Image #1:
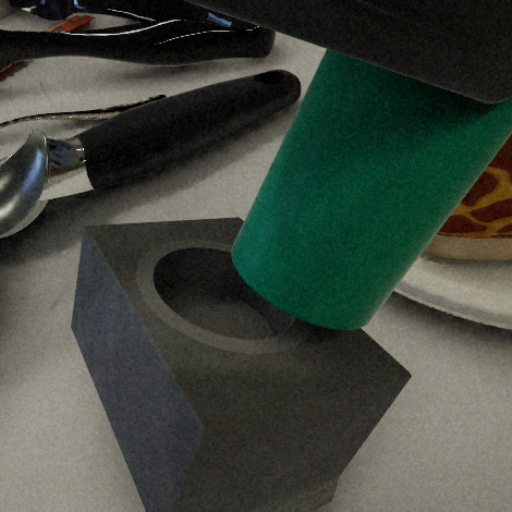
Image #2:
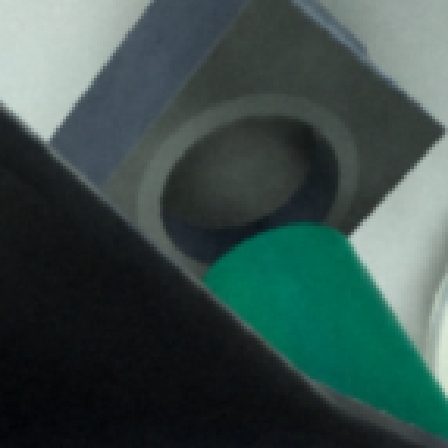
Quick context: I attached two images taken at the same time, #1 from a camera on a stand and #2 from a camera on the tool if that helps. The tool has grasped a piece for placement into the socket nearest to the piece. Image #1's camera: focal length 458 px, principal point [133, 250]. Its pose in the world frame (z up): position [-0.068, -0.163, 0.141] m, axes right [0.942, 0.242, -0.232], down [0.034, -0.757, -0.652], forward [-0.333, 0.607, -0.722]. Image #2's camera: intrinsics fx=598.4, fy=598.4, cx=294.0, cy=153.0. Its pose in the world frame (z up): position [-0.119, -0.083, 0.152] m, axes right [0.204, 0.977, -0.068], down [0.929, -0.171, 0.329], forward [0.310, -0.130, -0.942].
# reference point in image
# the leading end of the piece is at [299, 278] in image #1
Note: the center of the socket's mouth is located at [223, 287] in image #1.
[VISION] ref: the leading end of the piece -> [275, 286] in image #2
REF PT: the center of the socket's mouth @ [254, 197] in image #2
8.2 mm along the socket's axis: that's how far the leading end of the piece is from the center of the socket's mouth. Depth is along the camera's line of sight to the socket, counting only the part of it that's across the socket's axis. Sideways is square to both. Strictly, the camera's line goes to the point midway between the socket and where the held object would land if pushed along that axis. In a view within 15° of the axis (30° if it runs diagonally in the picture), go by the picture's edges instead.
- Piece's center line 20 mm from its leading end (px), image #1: [351, 191]
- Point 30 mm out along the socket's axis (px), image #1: [269, 157]
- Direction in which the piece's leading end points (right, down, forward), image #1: [-0.27, 0.80, 0.53]
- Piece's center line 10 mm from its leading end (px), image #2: [298, 333]
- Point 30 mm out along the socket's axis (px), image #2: [321, 331]
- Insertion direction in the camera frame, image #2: [-0.34, -0.52, 0.78]
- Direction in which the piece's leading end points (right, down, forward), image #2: [-0.37, -0.59, 0.71]
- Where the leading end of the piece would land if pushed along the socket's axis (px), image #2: [261, 254]
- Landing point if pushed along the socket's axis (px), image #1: [285, 309]
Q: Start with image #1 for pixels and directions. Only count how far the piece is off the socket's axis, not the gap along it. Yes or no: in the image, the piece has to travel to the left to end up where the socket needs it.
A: Yes
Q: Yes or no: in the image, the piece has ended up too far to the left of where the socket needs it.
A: No
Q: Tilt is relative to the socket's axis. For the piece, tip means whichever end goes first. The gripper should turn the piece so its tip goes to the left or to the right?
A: So the tip goes to the right.
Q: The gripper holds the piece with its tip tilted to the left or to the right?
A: The tip is tilted to the left.
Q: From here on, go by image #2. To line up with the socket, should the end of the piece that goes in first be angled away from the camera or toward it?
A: away
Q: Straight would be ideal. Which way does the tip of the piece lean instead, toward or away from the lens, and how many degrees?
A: Toward the lens, 6°
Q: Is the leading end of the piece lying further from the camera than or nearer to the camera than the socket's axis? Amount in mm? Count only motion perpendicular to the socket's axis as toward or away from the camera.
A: 13.0 mm further
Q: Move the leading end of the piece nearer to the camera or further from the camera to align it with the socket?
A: Nearer
